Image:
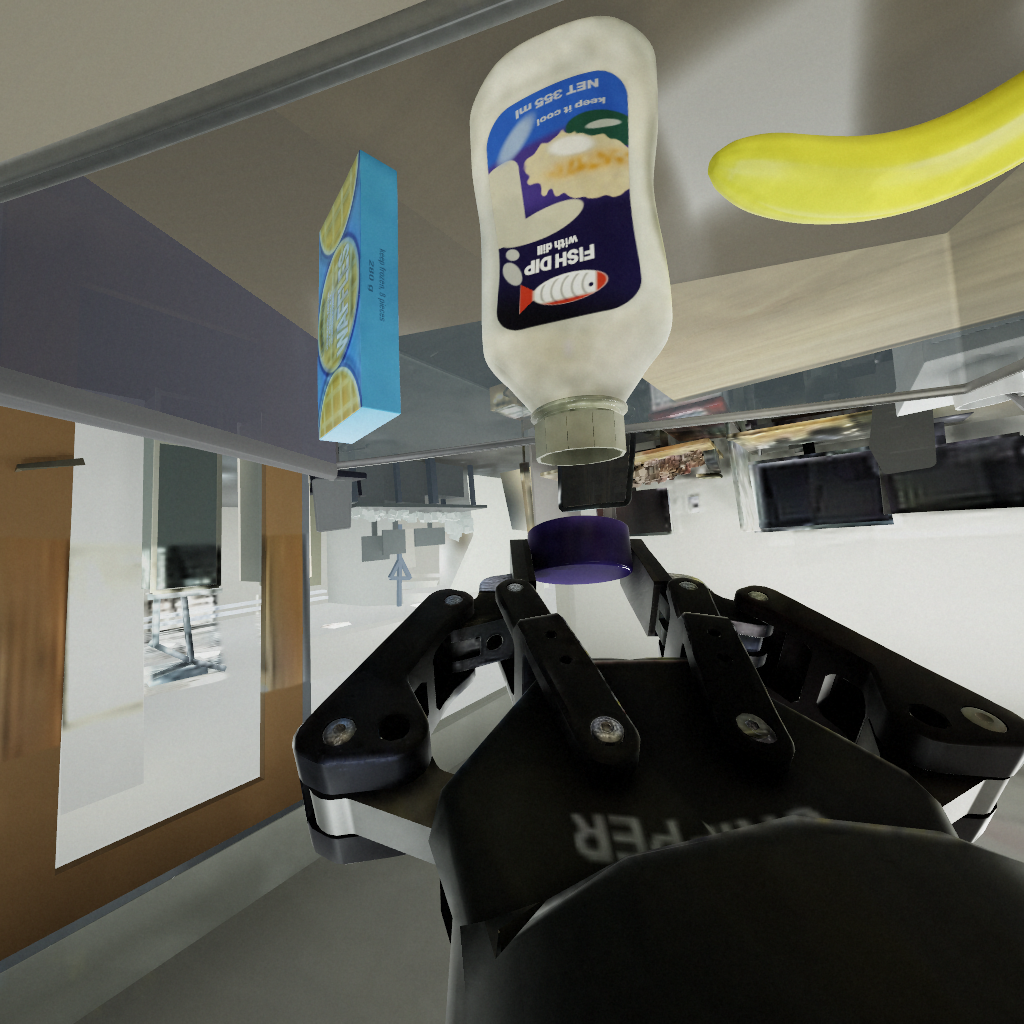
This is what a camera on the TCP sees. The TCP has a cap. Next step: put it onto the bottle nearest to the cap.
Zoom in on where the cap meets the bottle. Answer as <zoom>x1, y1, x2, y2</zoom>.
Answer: <zoom>490, 420, 680, 610</zoom>
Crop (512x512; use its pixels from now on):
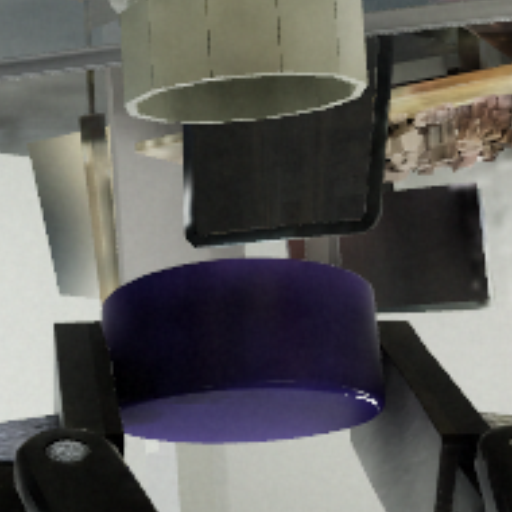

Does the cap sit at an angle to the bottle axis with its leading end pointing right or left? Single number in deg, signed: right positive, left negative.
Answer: -1

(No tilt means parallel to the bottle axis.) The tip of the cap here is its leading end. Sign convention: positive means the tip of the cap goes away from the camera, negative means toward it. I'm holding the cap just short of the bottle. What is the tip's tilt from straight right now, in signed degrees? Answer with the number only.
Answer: 16

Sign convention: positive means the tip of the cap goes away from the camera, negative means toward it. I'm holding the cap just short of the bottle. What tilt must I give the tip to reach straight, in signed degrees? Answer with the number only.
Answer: -16
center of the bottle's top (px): (244, 101)
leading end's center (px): (232, 302)
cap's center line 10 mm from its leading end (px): (237, 367)
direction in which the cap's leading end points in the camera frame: [-0.02, -0.94, 0.34]
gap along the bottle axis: 30 mm
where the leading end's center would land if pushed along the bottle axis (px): (219, 102)
